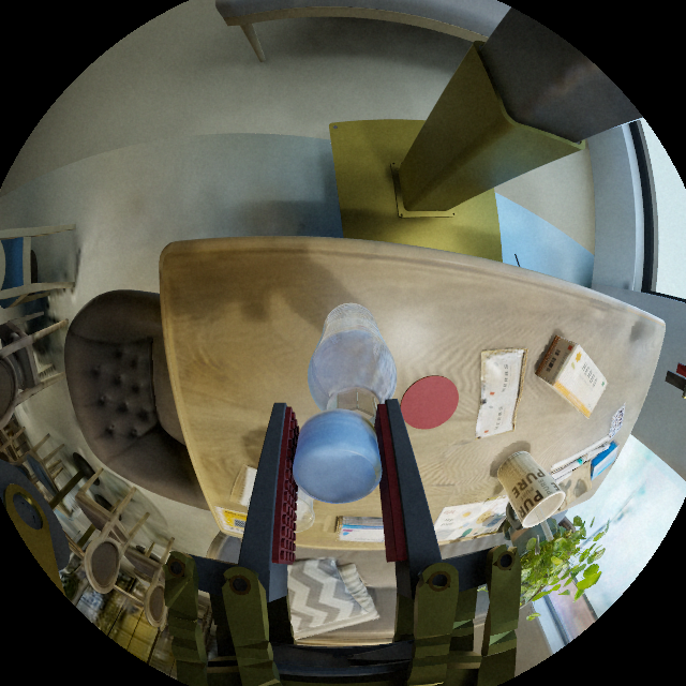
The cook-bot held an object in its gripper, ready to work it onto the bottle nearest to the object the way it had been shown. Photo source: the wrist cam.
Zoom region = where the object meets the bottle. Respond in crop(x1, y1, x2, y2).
crop(220, 340, 370, 490)
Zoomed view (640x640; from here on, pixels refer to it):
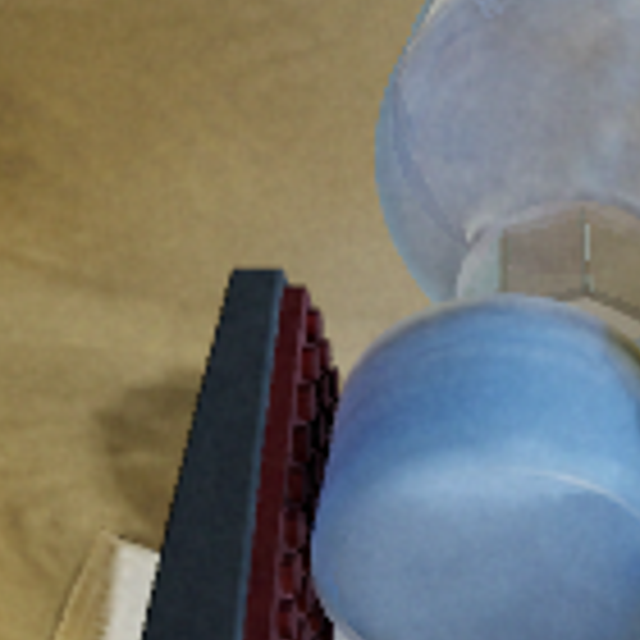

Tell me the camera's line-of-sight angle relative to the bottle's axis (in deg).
36.1 deg

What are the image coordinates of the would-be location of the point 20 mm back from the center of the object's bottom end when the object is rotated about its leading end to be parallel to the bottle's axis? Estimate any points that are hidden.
(497, 574)

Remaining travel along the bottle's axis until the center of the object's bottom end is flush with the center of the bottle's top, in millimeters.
14 mm

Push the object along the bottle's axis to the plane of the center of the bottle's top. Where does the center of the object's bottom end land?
(507, 346)

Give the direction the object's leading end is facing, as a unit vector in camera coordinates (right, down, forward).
[0.00, -0.28, 0.96]

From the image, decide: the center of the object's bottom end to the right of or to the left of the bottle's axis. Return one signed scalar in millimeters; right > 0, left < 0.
-7

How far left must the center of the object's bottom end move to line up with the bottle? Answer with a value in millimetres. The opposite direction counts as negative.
-7

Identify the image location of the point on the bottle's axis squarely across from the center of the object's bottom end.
(576, 472)

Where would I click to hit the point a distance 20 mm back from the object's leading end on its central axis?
(500, 573)

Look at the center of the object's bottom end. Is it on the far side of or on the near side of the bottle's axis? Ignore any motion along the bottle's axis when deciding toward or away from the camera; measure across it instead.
Near side

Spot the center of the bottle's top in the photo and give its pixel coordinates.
(573, 388)

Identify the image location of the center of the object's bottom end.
(503, 427)

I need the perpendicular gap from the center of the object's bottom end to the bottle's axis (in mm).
9 mm

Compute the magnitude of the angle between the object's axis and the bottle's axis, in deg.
0.8 deg
